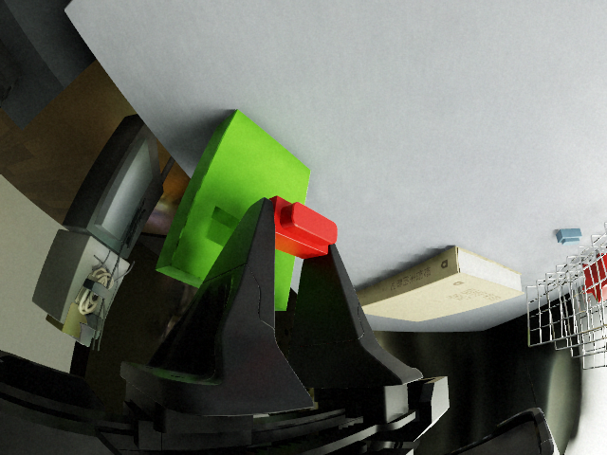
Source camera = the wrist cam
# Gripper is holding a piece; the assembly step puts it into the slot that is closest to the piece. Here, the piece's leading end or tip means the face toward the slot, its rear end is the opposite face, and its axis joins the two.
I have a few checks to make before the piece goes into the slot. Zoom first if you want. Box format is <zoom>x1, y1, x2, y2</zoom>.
<zoom>170, 110, 370, 310</zoom>
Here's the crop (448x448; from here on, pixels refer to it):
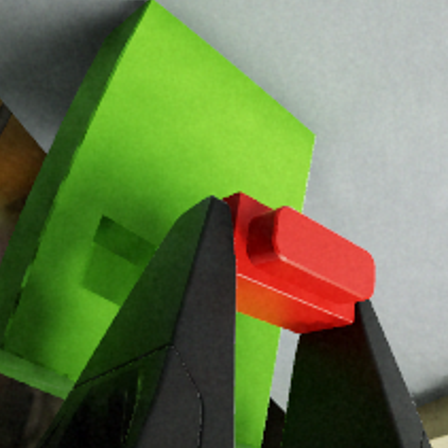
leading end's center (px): [245, 278]
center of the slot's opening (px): [156, 285]
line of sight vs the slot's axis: 37°
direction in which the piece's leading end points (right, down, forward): [-0.73, 0.20, 0.65]
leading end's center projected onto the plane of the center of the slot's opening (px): [186, 295]
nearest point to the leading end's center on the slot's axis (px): [214, 266]
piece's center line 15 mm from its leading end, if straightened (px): [301, 261]
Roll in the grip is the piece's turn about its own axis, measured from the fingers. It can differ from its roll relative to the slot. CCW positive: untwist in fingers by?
-3°
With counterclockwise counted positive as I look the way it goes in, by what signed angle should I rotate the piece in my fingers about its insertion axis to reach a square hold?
-3°
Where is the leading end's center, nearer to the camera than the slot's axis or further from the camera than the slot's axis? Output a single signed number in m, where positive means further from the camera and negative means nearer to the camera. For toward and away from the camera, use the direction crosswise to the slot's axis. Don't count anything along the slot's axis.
+0.0070
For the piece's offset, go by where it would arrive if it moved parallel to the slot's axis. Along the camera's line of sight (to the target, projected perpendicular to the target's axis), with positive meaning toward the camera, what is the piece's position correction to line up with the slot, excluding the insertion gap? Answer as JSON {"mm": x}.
{"mm": 7.0}
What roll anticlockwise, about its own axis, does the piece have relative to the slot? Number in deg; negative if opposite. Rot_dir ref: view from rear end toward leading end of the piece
+7
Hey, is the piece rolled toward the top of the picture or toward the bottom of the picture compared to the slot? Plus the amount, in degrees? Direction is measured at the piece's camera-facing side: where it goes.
7° down
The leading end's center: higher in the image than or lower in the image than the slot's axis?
lower
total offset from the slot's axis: 0.0081 m
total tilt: 1°
